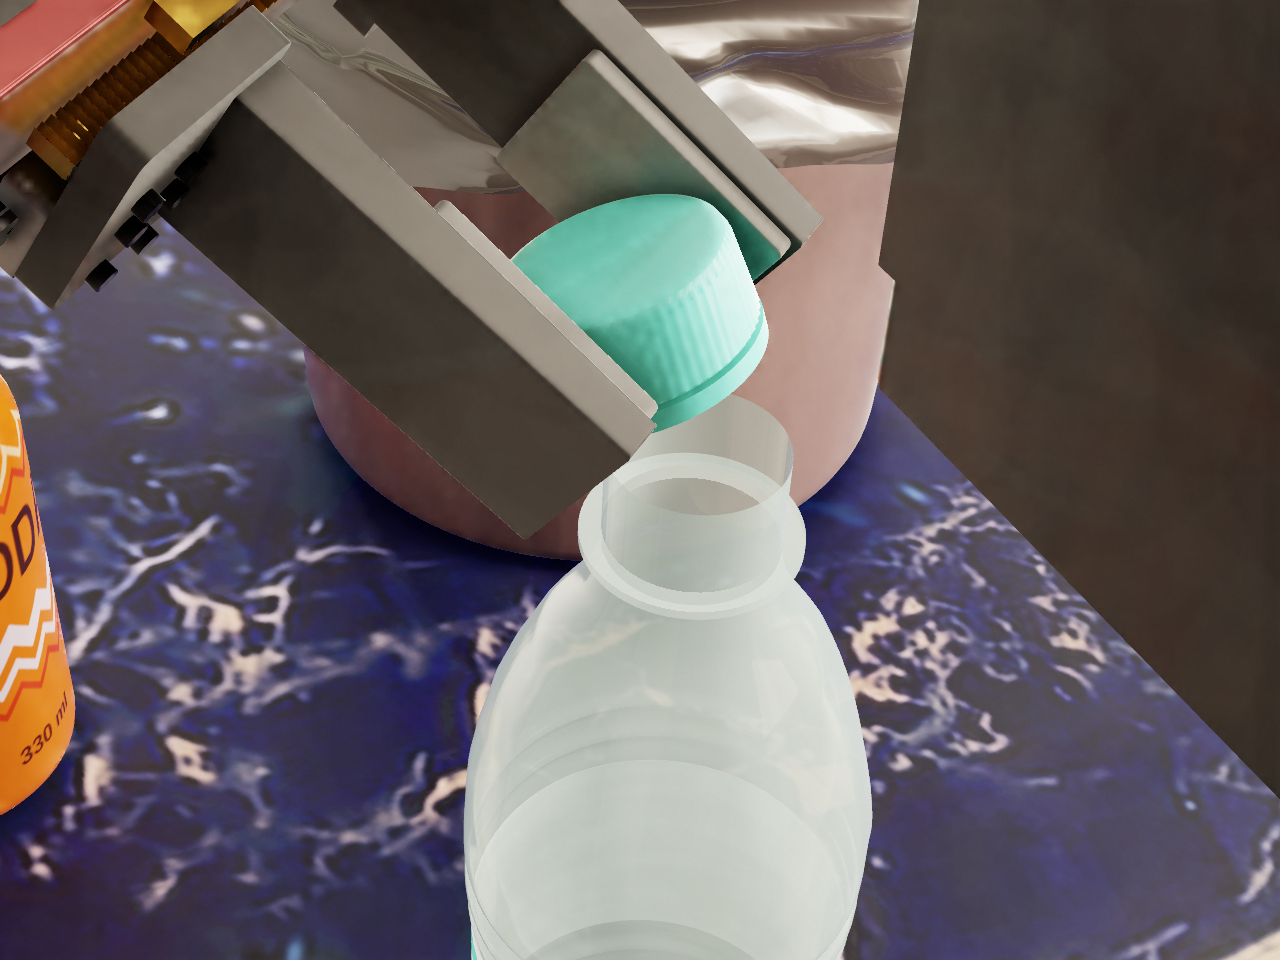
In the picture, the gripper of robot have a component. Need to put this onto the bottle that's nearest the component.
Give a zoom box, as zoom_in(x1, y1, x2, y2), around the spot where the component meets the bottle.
zoom_in(320, 120, 890, 690)
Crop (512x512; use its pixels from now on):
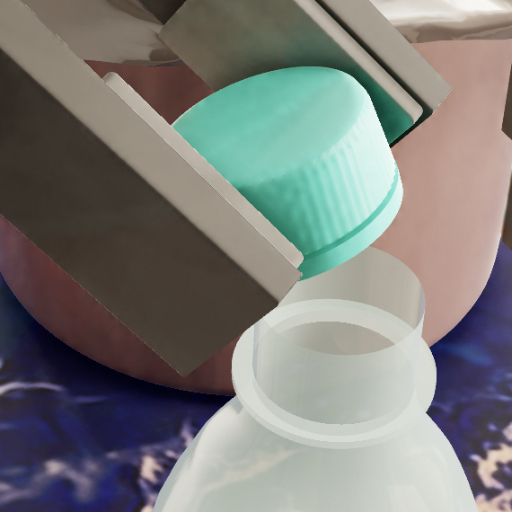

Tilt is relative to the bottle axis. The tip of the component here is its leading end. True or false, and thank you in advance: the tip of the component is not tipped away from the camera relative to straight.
True

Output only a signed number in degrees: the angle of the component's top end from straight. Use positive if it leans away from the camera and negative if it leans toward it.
6

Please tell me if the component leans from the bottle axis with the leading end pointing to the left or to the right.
Right

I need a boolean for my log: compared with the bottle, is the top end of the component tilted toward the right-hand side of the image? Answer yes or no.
no

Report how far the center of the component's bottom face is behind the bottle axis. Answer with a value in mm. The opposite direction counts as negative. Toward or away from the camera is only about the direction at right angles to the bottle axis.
1.0

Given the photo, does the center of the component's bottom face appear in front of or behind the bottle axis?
Behind

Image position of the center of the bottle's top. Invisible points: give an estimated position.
[334, 365]

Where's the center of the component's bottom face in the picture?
[293, 219]

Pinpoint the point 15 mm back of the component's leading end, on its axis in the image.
[261, 134]

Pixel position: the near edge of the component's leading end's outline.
[282, 285]

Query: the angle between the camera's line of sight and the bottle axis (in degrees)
46 degrees

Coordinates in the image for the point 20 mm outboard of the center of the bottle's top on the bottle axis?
[343, 269]

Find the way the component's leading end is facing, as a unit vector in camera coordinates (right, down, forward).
[0.31, 0.77, 0.55]

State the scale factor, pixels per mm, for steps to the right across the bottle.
6.4

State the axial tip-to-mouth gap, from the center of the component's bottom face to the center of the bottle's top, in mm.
28.0 mm

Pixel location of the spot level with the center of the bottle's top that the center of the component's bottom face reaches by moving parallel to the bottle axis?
[284, 357]
